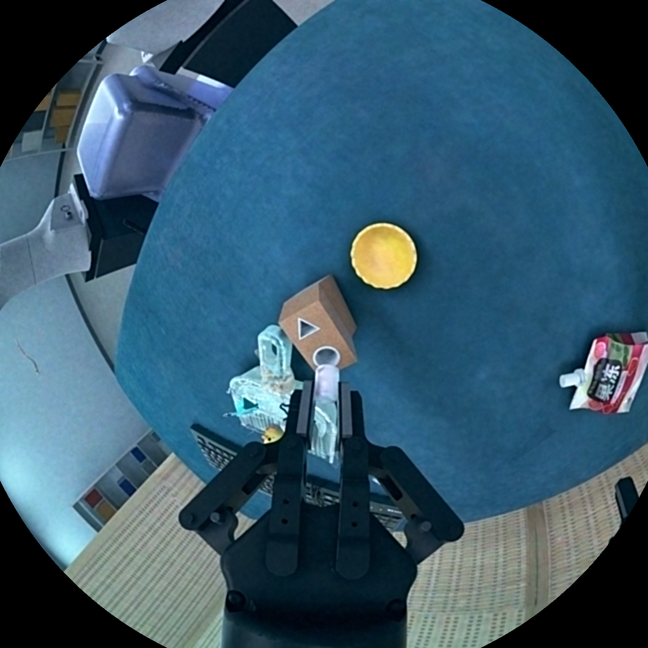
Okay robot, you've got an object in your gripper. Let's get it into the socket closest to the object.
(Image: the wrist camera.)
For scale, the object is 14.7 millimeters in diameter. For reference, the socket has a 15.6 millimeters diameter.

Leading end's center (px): (327, 369)
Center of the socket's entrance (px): (326, 357)
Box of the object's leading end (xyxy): [316, 363, 339, 375]
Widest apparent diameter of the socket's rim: 23 px
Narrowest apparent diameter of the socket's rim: 19 px
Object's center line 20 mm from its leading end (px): (326, 397)
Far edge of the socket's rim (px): (327, 367)
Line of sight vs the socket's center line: 35 deg
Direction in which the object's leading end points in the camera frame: [0.04, -0.75, 0.66]
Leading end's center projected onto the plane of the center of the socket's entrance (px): (326, 357)
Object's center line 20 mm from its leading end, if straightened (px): (329, 390)
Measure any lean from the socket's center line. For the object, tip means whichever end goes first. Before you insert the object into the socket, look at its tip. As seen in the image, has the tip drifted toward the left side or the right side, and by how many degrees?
The right side, 6 degrees
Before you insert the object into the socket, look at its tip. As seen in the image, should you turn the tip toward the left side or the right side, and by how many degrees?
The left side, 6 degrees
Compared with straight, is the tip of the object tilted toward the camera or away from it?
The tip is tilted 22° toward the camera.
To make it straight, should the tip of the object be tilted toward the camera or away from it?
The tip should be tilted 22° away from the camera.
